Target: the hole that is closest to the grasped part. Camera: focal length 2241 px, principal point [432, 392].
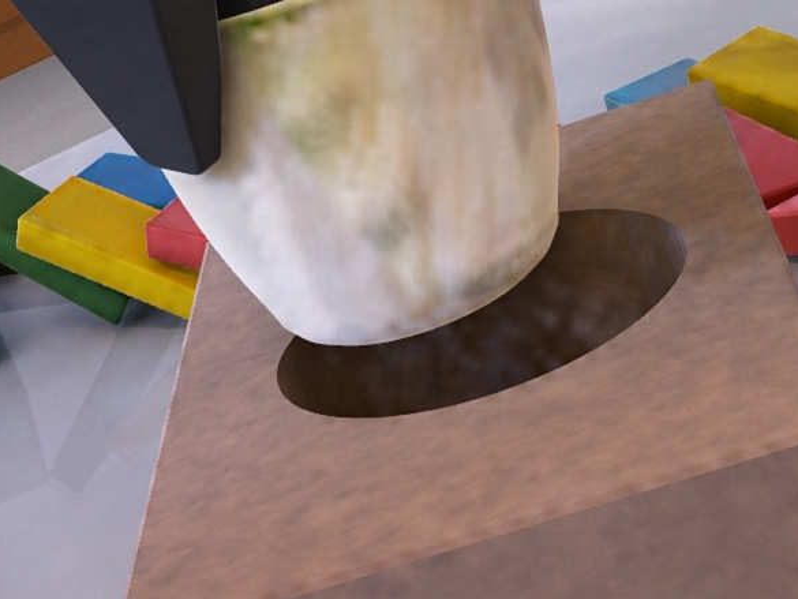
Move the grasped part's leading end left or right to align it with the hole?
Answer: Right
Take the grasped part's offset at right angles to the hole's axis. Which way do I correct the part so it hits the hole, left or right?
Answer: right
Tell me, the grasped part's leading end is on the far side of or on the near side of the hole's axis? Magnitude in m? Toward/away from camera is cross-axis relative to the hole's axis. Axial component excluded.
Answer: Far side, 0.0087 m
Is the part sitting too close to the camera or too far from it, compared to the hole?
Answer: Too far
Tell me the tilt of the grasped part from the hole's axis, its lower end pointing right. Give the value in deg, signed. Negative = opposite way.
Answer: 1
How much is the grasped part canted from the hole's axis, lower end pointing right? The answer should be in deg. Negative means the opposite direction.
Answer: 1
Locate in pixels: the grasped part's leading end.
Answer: [426, 288]
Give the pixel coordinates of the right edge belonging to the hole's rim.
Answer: [681, 233]
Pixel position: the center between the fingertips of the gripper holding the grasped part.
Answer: [210, 150]
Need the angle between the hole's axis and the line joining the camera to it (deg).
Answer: 68°
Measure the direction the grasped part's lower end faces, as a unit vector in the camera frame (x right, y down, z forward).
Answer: [0.33, 0.86, 0.38]
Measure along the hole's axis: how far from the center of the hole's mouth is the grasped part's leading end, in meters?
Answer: 0.0019 m
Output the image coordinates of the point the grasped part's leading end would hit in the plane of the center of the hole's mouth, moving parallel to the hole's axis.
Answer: [430, 300]
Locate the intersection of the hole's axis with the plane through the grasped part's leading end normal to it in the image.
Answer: [474, 295]
